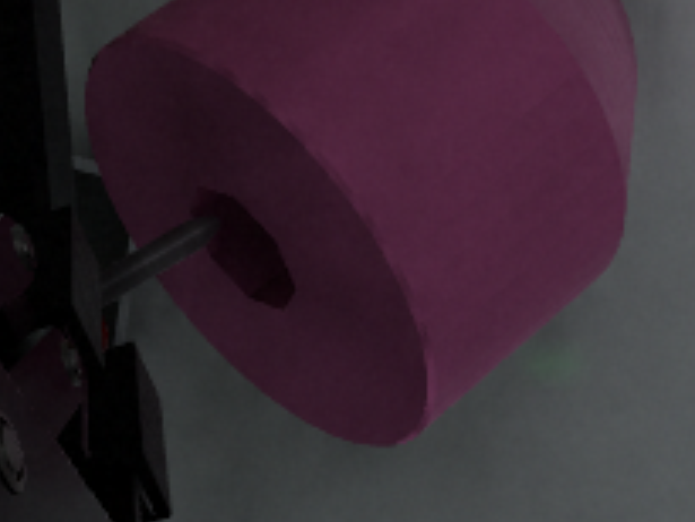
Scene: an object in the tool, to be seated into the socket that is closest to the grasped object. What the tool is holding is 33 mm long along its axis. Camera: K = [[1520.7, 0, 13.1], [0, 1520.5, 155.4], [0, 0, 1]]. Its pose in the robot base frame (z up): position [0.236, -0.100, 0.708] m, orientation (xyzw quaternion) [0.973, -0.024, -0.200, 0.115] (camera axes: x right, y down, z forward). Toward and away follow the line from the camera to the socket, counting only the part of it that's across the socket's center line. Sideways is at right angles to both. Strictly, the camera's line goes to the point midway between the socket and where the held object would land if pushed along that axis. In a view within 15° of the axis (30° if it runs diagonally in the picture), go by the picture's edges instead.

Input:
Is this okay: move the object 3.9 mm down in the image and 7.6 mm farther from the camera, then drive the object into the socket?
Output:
No. Swing the object's back end 6.2° down in the image and 7.6° closer to the camera, pivoting on its leading end. Then make that move, and push it straight in.
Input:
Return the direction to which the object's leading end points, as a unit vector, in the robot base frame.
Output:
[0.71, 0.35, -0.61]
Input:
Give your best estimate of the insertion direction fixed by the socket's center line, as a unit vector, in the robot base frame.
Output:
[0.58, 0.38, -0.72]
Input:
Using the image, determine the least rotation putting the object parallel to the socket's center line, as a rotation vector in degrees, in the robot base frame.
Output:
[-1, 9, 4]
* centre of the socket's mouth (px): (241,248)
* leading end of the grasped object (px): (218,219)
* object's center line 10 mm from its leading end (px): (140,266)
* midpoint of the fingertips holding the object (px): (35,320)
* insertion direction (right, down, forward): [0.78, -0.54, 0.33]
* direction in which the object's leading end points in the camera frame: [0.85, -0.49, 0.19]
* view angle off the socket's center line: 66.0°
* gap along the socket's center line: 3.3 mm
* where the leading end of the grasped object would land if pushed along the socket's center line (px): (241,202)
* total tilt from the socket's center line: 9.8°
